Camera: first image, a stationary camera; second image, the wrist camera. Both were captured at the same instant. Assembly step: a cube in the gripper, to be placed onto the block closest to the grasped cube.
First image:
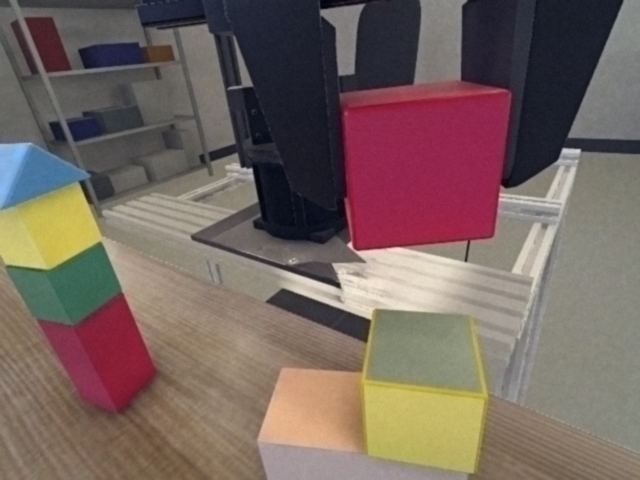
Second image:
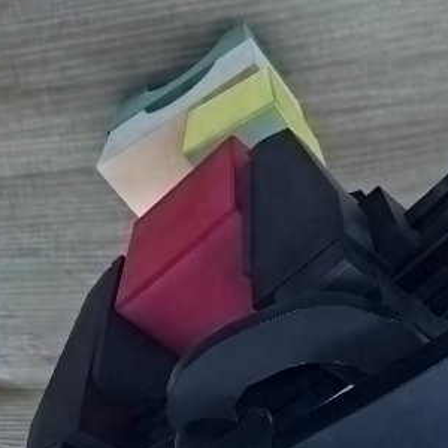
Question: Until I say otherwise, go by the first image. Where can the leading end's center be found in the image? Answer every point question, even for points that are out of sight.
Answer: [409, 219]

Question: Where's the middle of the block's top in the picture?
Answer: [421, 344]

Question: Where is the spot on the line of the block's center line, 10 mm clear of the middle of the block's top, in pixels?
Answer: [422, 315]

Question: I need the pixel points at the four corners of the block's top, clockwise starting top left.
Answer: [372, 306], [473, 313], [490, 397], [359, 382]

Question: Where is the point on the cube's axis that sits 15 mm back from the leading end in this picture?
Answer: [409, 160]

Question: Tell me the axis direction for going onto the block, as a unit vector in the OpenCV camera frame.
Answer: [0.10, 0.89, 0.45]

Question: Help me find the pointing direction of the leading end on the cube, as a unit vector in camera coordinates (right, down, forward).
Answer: [0.11, 0.88, 0.45]

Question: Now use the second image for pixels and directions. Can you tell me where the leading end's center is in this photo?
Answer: [230, 220]

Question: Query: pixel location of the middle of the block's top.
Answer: [257, 171]

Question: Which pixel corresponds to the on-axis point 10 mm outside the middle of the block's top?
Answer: [260, 190]

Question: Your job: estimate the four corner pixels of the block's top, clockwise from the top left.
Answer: [178, 155], [277, 98], [334, 186], [240, 237]

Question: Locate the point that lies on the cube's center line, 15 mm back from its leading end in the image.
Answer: [231, 260]

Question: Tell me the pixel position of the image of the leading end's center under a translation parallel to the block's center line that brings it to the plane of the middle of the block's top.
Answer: [228, 154]

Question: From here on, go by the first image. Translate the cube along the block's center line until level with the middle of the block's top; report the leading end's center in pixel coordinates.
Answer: [408, 322]

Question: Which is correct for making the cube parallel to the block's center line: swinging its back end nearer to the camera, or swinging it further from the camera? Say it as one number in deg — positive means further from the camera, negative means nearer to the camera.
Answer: 0

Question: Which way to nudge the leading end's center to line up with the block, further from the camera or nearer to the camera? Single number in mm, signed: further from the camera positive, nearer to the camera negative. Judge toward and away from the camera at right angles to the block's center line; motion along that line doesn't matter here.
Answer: -8.4

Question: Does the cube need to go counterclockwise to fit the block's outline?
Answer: No

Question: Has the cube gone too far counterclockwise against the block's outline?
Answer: Yes
